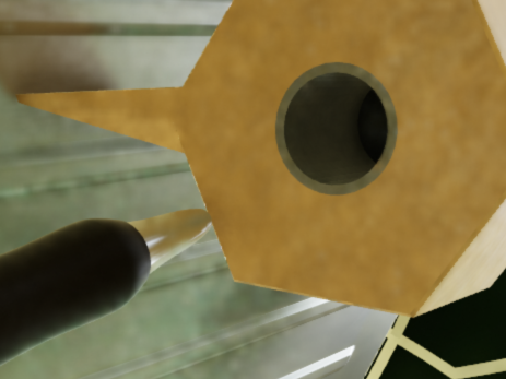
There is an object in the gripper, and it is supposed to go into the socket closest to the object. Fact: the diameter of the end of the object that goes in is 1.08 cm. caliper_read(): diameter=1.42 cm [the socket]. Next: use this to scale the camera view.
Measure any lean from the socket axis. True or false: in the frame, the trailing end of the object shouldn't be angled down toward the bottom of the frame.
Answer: True

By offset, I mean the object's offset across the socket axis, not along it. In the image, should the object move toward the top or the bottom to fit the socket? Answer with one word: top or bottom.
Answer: top

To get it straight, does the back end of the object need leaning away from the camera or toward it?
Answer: Toward the camera

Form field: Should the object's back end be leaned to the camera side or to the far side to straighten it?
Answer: The back end should be leaned 5° to the camera side.

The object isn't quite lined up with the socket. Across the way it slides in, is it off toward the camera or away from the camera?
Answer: away
